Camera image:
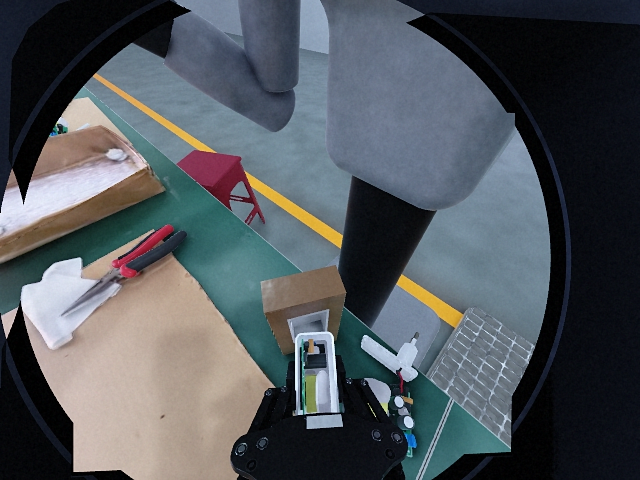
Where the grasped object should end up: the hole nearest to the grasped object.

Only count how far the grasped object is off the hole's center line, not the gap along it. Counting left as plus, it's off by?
-2.1 mm
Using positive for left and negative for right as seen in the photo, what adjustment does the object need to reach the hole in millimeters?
+2.1 mm
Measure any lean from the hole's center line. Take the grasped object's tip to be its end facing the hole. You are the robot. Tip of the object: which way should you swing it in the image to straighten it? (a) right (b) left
b
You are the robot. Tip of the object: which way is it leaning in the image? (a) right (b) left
a
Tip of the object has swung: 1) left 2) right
2
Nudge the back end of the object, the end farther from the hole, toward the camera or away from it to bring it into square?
Toward the camera
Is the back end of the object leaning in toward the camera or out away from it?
away
